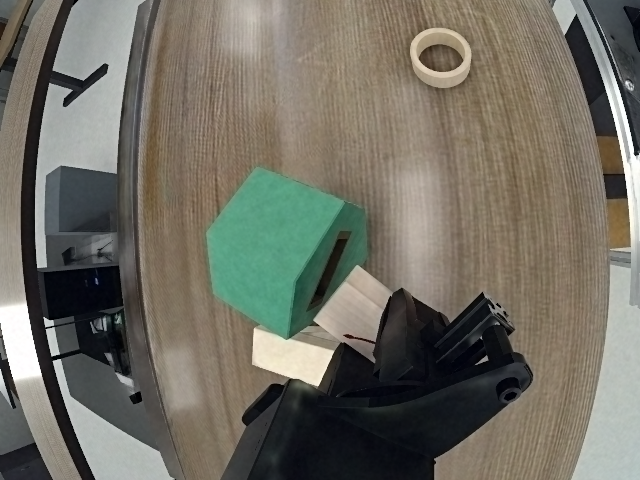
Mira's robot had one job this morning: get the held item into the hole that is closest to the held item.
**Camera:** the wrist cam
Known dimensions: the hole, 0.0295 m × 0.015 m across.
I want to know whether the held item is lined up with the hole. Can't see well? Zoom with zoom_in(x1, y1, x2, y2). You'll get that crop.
zoom_in(260, 170, 450, 360)
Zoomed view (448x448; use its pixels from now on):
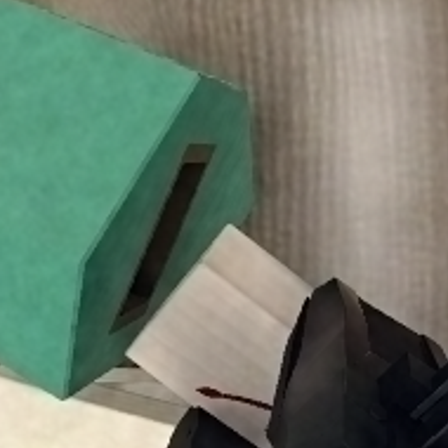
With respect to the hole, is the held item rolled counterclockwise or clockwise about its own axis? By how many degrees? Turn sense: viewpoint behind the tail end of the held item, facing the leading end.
Counterclockwise, 24°
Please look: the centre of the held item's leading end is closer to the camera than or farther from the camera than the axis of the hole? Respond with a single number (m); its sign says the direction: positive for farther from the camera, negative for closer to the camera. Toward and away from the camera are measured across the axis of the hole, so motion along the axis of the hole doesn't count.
0.000
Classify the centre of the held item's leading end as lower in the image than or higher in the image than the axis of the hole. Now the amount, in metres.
Lower, 0.008 m
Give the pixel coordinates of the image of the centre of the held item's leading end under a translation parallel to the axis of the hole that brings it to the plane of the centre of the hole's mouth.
[144, 275]
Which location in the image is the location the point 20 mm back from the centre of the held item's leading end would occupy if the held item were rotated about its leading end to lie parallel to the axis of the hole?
[275, 341]
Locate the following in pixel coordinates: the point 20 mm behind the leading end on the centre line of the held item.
[263, 358]
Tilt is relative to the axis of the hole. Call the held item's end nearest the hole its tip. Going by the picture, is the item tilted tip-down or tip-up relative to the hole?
tip-up
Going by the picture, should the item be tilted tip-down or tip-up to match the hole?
tip-down
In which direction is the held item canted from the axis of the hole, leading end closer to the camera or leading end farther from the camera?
Closer
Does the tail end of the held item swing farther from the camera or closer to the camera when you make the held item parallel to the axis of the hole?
Closer
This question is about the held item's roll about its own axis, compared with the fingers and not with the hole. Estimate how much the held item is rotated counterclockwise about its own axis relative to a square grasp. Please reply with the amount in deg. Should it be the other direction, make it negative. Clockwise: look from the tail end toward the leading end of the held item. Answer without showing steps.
11
